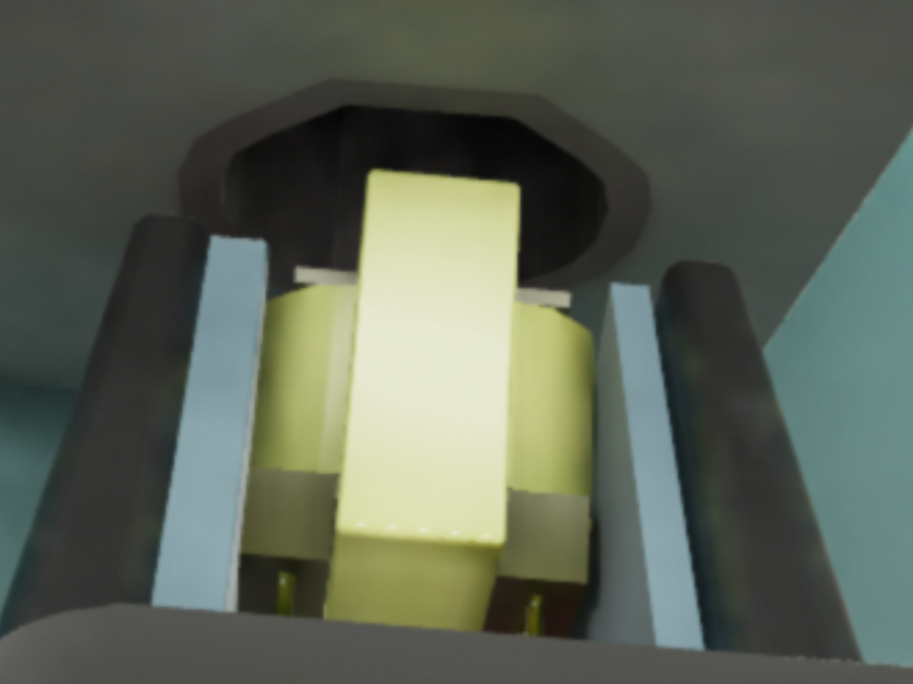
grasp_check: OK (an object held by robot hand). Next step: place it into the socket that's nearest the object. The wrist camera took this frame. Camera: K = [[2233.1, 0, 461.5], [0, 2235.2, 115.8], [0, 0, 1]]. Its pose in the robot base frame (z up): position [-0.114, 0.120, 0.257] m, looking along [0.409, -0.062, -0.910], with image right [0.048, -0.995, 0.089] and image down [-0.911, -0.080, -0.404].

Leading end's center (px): [425, 293]
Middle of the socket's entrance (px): [412, 210]
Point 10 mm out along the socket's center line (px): [402, 374]
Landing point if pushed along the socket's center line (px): [431, 194]
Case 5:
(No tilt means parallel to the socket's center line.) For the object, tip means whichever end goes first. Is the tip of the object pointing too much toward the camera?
No
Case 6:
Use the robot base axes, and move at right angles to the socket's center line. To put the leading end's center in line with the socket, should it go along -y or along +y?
+y
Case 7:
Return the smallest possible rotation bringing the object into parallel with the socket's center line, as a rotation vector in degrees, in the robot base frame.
[0, -10, 1]
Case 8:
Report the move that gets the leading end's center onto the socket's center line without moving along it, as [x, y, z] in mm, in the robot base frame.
[0.0, 0.9, -2.8]
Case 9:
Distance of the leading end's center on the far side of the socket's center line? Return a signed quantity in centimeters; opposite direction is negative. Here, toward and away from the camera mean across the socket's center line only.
-0.27
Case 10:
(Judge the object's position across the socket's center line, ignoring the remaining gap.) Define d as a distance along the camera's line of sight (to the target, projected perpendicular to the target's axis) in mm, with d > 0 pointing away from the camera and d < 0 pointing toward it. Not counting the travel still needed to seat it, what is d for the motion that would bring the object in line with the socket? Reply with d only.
2.7
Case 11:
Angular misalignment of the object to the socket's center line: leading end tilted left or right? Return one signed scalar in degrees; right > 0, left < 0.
1
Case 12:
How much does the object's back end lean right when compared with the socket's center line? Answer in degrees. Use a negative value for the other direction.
-1
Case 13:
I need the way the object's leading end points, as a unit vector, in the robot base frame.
[0.98, -0.02, -0.18]
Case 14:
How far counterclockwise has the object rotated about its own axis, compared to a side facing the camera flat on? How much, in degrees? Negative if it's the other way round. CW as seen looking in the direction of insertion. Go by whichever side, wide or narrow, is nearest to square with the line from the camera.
-3
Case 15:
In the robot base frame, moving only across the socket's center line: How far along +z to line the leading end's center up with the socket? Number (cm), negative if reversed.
-0.28
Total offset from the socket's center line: 0.29 cm
